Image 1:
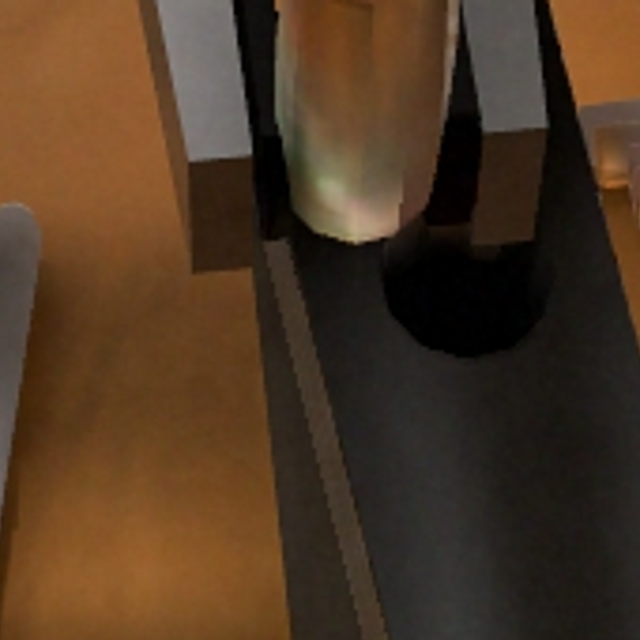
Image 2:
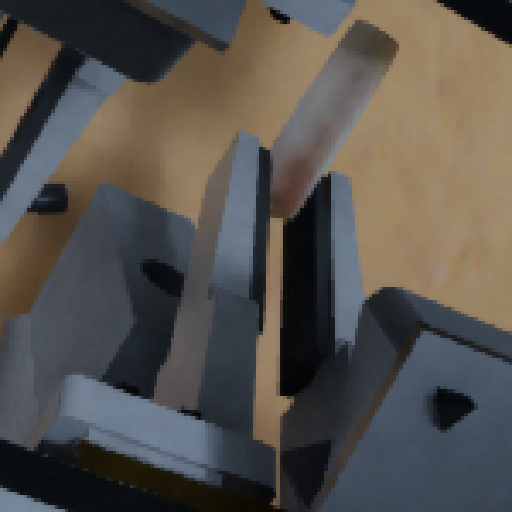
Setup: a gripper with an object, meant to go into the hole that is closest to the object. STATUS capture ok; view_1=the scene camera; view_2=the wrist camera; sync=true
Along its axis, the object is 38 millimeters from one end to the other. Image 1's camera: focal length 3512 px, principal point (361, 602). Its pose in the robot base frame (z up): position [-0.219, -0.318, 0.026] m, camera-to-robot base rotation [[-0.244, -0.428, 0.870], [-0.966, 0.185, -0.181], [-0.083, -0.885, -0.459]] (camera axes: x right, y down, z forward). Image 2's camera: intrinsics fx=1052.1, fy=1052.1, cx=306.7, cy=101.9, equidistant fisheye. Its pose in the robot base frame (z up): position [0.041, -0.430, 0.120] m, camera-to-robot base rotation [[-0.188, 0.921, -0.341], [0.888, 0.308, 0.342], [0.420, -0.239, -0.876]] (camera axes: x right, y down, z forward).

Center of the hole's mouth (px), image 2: (170, 279)
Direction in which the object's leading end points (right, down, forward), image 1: [-0.03, 0.25, 0.97]
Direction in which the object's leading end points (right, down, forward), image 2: [-0.51, 0.81, 0.29]
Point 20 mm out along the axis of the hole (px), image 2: (222, 193)
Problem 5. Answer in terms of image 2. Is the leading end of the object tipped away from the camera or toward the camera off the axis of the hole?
Away
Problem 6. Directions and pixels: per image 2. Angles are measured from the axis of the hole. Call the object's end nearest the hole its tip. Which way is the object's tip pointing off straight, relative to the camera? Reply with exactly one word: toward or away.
away
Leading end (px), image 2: (268, 206)
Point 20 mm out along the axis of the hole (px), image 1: (482, 203)
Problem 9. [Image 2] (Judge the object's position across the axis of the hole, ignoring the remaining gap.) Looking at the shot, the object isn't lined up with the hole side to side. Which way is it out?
Right
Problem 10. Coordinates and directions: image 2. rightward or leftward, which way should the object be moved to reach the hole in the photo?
leftward
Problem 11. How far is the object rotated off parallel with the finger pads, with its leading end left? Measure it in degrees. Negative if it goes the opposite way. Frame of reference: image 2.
+1
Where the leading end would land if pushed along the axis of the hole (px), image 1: (350, 251)
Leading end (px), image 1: (356, 174)
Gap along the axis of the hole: 22.5 mm
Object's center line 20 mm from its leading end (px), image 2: (324, 118)
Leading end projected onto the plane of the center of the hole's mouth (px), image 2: (209, 303)
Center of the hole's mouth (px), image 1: (467, 270)
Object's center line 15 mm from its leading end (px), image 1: (363, 84)
